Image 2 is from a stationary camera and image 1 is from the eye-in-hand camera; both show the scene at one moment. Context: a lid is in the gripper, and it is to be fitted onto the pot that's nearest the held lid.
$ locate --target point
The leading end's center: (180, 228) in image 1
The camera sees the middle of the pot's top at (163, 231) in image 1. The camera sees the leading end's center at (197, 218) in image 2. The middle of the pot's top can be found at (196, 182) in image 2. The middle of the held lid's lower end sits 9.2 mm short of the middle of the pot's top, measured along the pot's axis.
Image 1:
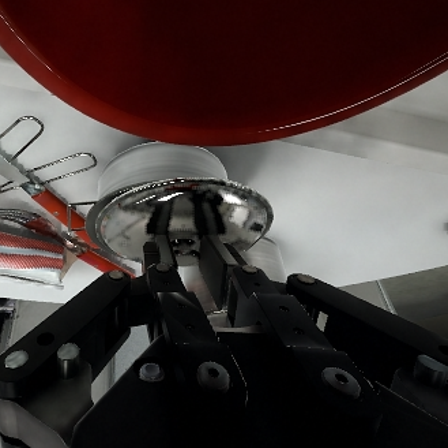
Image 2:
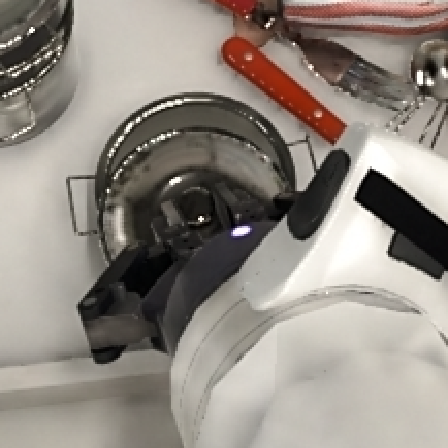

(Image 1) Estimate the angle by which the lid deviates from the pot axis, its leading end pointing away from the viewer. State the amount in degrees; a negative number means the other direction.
-1
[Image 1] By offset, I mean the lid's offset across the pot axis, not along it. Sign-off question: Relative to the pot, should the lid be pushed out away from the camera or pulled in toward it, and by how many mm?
Out away from the camera, 19.2 mm
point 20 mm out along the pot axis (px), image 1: (165, 261)
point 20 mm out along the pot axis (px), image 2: (195, 168)
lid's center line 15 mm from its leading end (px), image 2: (196, 207)
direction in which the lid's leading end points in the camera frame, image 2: [-0.05, 0.44, 0.90]
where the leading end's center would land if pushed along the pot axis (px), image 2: (197, 224)
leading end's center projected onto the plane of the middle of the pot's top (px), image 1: (178, 214)
